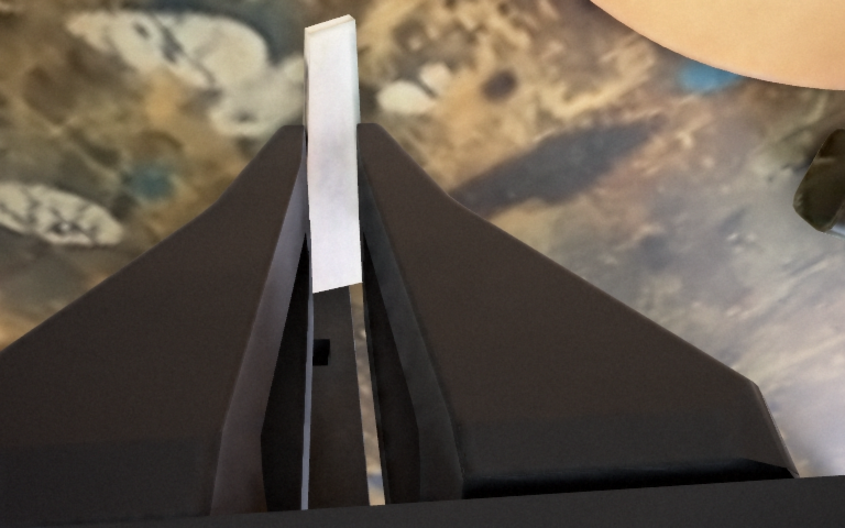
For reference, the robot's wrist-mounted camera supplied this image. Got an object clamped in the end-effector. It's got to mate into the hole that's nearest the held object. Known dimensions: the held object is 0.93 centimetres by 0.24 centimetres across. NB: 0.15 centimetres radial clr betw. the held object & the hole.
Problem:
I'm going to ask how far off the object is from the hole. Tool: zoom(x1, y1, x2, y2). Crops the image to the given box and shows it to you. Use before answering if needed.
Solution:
zoom(110, 80, 490, 460)
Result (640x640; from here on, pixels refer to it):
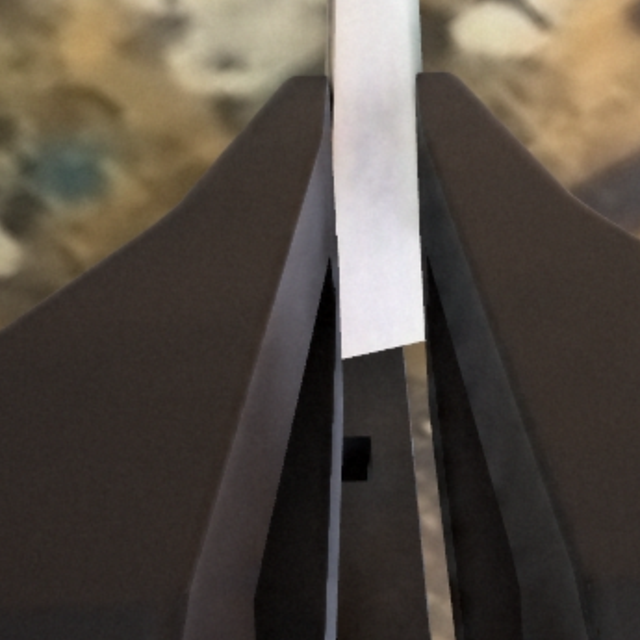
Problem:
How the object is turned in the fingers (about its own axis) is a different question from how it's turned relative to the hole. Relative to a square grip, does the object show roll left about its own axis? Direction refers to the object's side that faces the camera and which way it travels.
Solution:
no
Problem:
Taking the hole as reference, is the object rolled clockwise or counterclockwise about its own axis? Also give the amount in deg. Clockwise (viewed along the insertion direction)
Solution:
counterclockwise, 15 degrees
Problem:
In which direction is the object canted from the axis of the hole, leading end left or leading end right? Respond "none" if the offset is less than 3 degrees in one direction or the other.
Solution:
right
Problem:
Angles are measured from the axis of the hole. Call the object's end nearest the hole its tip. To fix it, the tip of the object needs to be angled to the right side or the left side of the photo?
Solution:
It needs to be angled to the left side.
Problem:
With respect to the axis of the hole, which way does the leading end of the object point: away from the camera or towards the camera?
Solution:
towards
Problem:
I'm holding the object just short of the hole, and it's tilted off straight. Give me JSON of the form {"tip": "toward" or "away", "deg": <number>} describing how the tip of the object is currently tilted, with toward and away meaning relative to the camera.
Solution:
{"tip": "toward", "deg": 13}
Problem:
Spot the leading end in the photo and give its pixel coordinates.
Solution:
(378, 344)
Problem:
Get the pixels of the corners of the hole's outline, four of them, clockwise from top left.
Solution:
(234, 437), (370, 436), (373, 481), (233, 482)
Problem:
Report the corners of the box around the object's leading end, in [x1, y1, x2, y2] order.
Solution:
[320, 327, 435, 361]
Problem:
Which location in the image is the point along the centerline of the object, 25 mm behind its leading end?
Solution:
(372, 62)
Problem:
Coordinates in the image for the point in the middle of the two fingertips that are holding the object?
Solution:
(374, 144)
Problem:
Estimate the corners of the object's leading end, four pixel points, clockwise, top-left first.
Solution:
(320, 347), (426, 327), (435, 341), (329, 361)
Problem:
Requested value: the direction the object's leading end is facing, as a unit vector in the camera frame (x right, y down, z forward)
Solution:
[-0.03, 0.87, 0.50]
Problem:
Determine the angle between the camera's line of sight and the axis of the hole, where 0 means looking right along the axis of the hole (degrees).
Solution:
42 degrees
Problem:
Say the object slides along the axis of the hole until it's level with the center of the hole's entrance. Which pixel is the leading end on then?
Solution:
(368, 464)
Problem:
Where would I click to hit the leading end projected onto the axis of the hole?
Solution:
(308, 338)
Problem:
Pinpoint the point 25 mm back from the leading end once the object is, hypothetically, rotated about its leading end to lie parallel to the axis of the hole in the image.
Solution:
(398, 99)
